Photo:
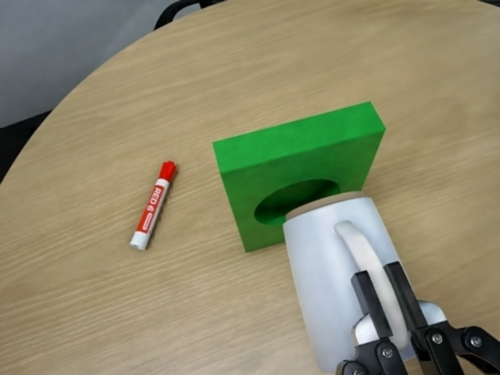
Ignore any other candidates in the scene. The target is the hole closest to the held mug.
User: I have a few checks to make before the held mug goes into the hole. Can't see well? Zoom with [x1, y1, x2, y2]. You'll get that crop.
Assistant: [210, 80, 500, 370]
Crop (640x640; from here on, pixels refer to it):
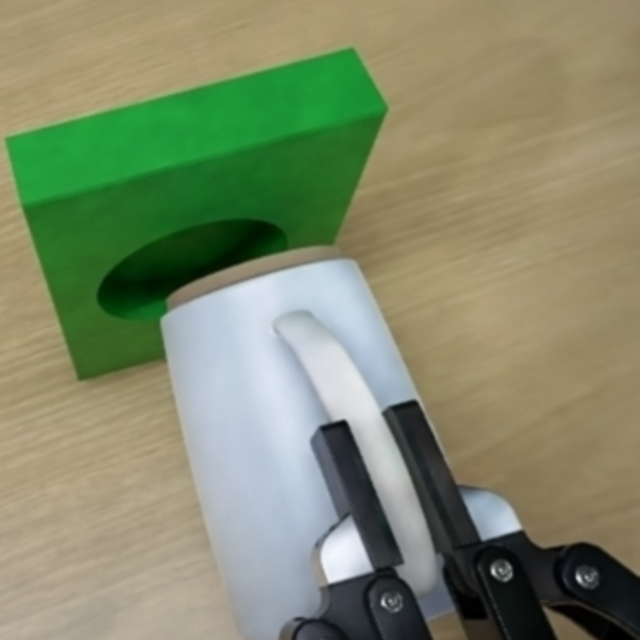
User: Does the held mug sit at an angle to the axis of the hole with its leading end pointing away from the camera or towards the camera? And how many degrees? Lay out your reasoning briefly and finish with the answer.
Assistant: If it were straight, the held mug would be seen about 67° from end-on
It's seen about 81° from end-on
Its back end leans 81 - 67 = 14° away from the camera, so its leading end points towards the camera
Answer: 14° towards
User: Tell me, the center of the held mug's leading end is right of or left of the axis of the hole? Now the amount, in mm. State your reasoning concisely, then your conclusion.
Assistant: Leading end at (250, 275), hole at (192, 274)
Gap along the axis ≈ 13.4 mm
Pushed straight in, it lands at (239, 247)
Its miss has a component of 53.0 px right
Scale that way ≈ 2.43 px/mm
Offset = 53.0 / 2.43 = 21.8 mm
Answer: 21.8 mm right
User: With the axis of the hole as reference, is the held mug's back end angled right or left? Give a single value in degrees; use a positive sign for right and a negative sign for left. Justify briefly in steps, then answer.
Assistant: Leading end at (250, 275)
50 mm back along its center line: (291, 398)
If it were straight, that would be at (297, 393)
The difference has a component of 6.8 px left
At about 2.71 px/mm, that's 6.8 / 2.71 = 2.5 mm
Its back end leans asin(2.5 / 50) = 3° that way, so its leading end points right
Answer: -3
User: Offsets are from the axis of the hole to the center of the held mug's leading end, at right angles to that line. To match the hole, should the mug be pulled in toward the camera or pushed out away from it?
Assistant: Pushed out
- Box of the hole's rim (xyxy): [97, 219, 286, 320]
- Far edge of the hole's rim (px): (207, 307)
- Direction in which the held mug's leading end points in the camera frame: [-0.26, -0.93, 0.26]
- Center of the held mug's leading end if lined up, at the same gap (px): (202, 302)
